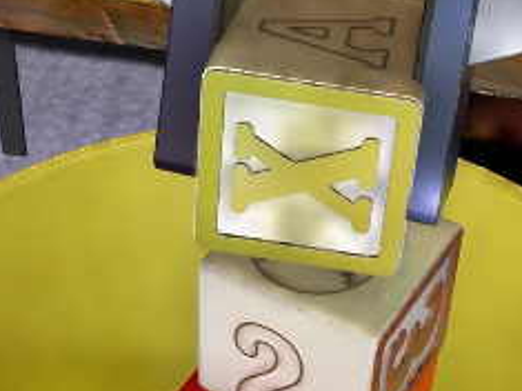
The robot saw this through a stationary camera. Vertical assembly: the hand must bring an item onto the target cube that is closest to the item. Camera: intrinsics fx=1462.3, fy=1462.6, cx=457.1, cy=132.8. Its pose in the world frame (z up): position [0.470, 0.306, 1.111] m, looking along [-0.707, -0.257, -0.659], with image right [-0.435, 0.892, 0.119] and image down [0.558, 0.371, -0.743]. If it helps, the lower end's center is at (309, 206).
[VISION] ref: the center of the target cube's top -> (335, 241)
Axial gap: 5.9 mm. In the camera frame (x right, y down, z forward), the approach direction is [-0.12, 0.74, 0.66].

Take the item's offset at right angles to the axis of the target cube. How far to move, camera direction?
1 mm toward the camera.

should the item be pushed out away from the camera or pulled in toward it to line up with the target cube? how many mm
pulled in toward the camera, 1 mm

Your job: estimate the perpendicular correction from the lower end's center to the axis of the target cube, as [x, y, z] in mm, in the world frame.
[-0.8, 4.5, 0.0]

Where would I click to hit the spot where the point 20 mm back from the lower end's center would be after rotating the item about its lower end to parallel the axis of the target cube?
(317, 105)

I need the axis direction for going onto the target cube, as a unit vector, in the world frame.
[0.00, 0.00, -1.00]

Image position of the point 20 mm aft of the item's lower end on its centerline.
(322, 92)

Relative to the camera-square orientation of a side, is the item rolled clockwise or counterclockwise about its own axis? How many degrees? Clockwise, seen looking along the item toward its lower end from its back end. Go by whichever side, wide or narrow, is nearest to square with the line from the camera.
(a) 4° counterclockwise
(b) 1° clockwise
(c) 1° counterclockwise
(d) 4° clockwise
d

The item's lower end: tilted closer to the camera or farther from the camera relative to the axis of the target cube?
Closer

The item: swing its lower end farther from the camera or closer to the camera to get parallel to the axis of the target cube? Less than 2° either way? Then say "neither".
Farther

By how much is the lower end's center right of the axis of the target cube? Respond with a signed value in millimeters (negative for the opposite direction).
-4

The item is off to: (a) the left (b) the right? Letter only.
a

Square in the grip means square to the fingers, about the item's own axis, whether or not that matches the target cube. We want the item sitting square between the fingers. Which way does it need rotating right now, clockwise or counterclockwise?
It needs rotating clockwise, by 6°.

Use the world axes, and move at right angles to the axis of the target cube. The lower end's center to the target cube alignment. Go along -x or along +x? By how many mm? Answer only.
1 mm -x

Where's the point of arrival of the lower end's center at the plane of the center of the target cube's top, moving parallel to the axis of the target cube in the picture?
(307, 233)

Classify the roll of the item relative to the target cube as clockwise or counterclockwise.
Counterclockwise

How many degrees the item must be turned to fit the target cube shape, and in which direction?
22° clockwise

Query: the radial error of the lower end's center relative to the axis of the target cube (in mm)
5
